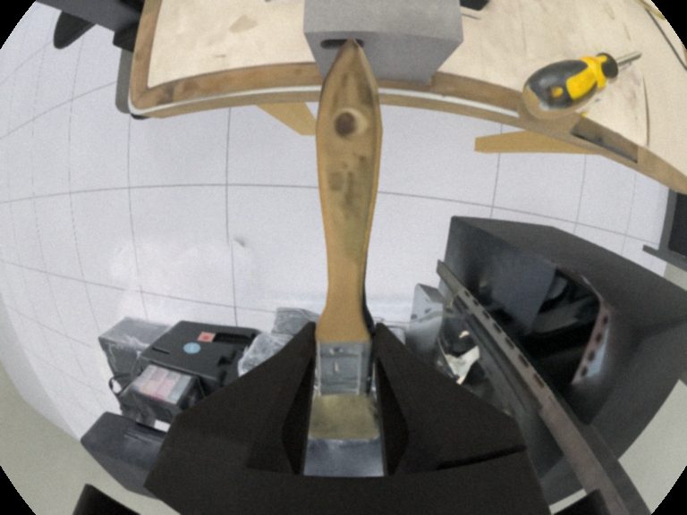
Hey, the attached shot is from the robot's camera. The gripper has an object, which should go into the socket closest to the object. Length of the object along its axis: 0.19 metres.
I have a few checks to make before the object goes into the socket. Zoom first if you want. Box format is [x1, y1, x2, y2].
[250, 30, 440, 220]
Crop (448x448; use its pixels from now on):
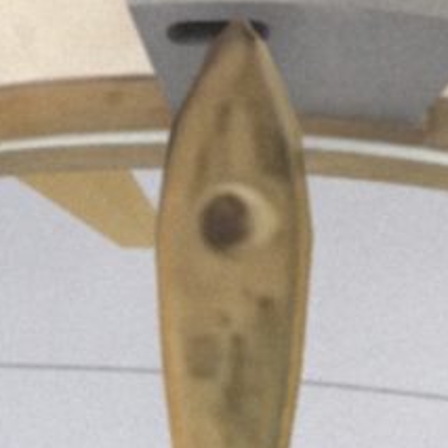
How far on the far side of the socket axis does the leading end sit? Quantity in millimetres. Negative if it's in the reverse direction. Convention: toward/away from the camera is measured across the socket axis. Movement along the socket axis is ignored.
-8
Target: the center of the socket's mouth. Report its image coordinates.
(217, 33)
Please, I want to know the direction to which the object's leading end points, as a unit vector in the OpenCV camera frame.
[0.01, -0.95, -0.31]
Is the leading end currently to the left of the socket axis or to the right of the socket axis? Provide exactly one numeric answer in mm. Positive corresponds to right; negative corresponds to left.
3
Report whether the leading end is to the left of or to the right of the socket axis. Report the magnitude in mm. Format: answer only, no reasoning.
3 mm right
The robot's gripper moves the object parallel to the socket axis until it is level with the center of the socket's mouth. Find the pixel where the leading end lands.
(237, 12)
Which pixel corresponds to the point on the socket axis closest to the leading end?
(217, 44)
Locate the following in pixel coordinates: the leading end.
(237, 24)
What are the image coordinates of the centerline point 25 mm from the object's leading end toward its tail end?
(236, 173)
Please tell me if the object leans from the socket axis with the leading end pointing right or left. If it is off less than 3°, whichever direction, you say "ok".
ok
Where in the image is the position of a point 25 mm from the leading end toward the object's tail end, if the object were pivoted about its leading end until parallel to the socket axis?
(236, 173)
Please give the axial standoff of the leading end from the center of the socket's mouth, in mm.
2
